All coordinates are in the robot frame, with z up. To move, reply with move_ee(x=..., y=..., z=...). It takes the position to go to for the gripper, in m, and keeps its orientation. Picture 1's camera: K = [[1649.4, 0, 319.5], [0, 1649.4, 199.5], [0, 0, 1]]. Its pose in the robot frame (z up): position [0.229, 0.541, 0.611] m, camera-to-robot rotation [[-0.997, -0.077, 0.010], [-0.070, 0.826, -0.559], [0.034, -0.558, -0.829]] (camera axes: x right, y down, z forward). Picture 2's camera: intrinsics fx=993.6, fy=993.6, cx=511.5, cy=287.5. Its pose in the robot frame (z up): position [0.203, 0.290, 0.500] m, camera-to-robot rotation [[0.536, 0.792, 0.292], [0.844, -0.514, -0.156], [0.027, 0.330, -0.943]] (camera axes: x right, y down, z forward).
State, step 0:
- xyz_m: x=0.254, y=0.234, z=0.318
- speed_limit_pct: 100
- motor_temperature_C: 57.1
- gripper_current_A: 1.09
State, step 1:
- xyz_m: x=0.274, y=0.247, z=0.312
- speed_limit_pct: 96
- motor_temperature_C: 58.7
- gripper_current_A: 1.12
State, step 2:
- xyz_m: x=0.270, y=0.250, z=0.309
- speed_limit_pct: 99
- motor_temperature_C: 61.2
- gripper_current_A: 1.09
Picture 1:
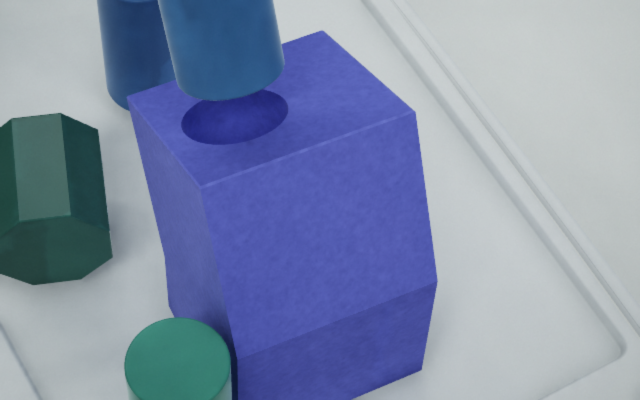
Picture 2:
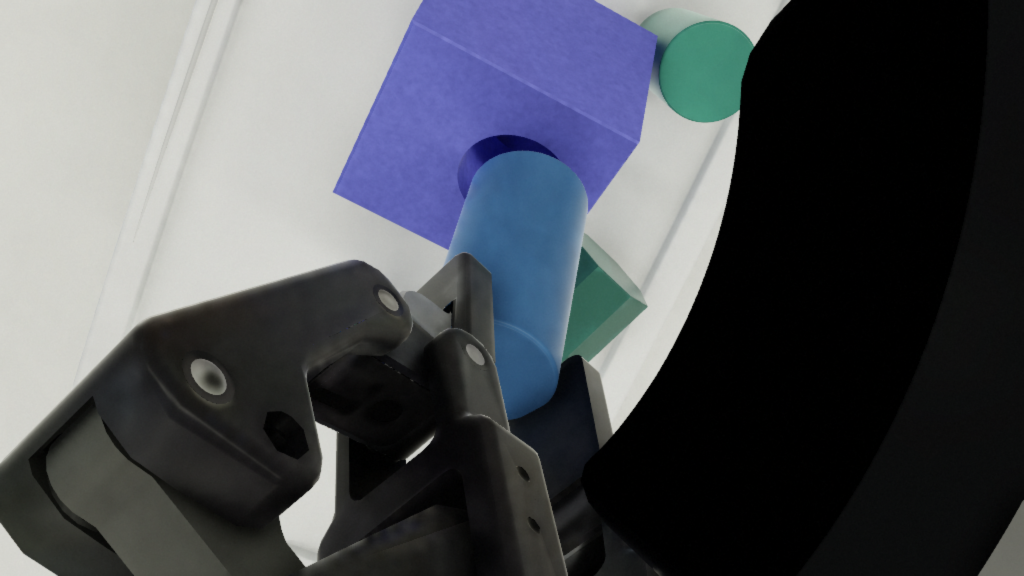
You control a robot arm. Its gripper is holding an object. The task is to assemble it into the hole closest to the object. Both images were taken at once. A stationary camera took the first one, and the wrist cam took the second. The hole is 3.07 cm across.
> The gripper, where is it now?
x=0.270, y=0.250, z=0.309
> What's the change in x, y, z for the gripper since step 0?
x=0.016, y=0.016, z=-0.009
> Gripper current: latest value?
1.09 A
